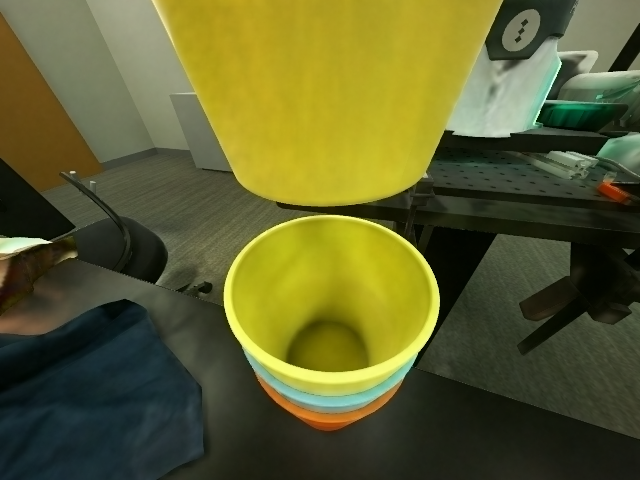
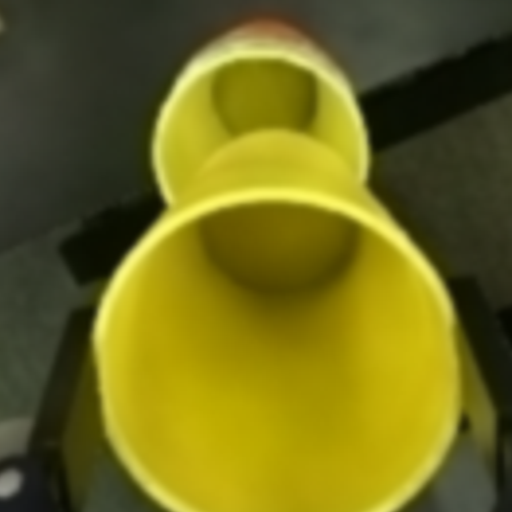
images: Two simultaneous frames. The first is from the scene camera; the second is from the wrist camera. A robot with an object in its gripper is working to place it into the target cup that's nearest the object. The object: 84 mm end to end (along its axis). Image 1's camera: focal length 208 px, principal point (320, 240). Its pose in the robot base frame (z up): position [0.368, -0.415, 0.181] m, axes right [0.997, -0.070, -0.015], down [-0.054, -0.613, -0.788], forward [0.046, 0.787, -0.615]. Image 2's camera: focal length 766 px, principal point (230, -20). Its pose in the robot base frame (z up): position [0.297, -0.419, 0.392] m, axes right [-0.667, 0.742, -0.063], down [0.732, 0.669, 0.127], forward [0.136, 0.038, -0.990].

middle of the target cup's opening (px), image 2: (260, 155)
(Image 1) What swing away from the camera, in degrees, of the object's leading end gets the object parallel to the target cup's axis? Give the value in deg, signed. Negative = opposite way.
-1
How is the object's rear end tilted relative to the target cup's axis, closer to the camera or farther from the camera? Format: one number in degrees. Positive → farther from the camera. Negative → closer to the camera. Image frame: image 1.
-1
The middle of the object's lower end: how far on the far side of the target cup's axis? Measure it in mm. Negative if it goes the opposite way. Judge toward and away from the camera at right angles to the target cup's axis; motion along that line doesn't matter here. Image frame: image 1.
8.3
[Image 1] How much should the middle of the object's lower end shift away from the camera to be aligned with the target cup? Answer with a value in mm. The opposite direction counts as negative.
-8.3
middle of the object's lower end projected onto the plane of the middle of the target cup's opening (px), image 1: (327, 252)
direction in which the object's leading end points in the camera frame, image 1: [0.04, 0.77, 0.63]
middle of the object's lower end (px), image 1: (328, 163)
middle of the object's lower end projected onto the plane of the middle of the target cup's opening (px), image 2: (276, 170)
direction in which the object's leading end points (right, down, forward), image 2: [0.06, -0.09, 0.99]
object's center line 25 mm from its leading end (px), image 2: (276, 248)
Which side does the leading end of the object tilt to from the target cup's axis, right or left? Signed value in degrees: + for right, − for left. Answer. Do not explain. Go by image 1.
2
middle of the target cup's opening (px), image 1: (329, 266)
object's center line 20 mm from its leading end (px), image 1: (327, 84)
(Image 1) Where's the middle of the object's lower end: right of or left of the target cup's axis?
left
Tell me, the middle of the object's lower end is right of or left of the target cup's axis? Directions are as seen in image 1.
left
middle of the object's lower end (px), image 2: (276, 214)
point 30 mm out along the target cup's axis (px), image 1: (330, 196)
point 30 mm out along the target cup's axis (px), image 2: (257, 188)
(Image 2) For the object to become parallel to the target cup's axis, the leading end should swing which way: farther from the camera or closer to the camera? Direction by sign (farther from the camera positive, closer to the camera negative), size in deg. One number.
-2
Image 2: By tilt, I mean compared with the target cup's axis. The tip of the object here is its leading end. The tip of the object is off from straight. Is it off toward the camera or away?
away
